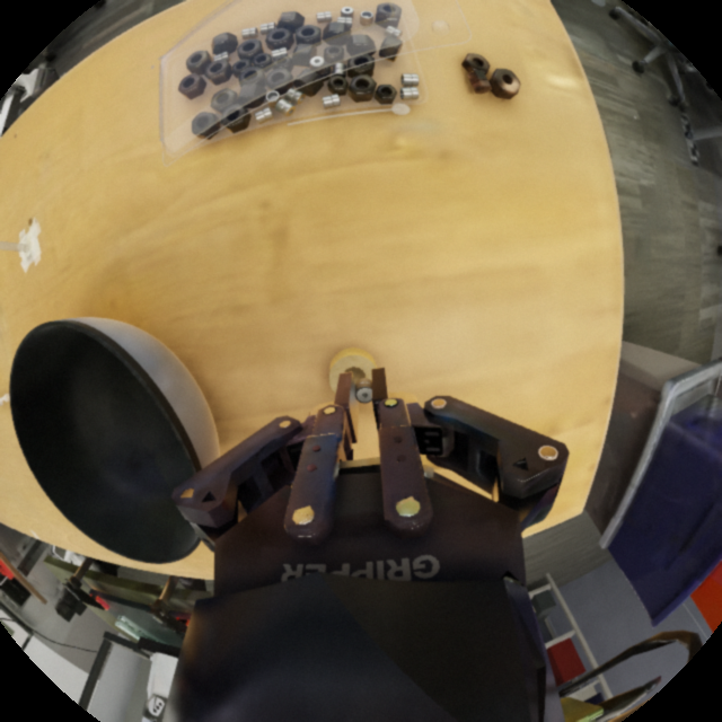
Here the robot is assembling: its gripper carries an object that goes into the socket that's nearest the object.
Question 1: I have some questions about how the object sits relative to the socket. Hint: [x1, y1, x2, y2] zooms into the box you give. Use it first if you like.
[300, 310, 420, 430]
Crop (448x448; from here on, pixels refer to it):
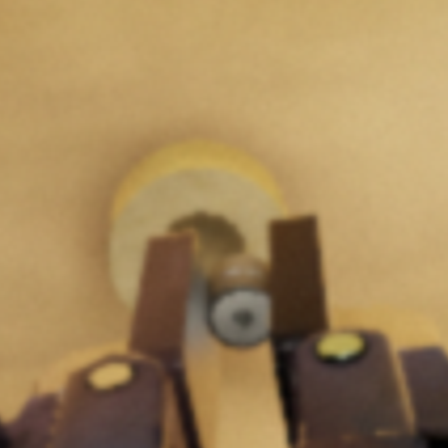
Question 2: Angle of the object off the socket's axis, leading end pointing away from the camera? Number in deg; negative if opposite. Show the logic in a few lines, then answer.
Leading end at (242, 285)
10 mm back along its center line: (243, 317)
If it were straight, that would be at (246, 313)
The difference has a component of 4.1 px away from the camera
At about 6.5 px/mm, that's 4.1 / 6.5 = 0.6 mm
Its back end leans asin(0.6 / 10) = 3° that way, so its leading end points toward the camera
So: -3
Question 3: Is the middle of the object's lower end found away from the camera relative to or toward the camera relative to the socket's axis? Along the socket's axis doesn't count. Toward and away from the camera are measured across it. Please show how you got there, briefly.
Leading end at (242, 285), socket at (201, 256)
Gap along the axis ≈ 22.8 mm
Pushed straight in, it lands at (233, 230)
Its miss has a component of 22.0 px toward the camera
Scale that way ≈ 5.61 px/mm
Offset = 22.0 / 5.61 = 3.9 mm
So: Toward
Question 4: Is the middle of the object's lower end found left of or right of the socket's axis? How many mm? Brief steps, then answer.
Leading end at (242, 285), socket at (201, 256)
Gap along the axis ≈ 22.8 mm
Pushed straight in, it lands at (233, 230)
Its miss has a component of 34.7 px right
Scale that way ≈ 6.02 px/mm
Offset = 34.7 / 6.02 = 5.8 mm
So: Right, 5.8 mm
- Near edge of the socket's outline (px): (196, 213)
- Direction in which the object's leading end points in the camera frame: [0.00, -0.38, 0.92]
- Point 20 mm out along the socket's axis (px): (205, 305)
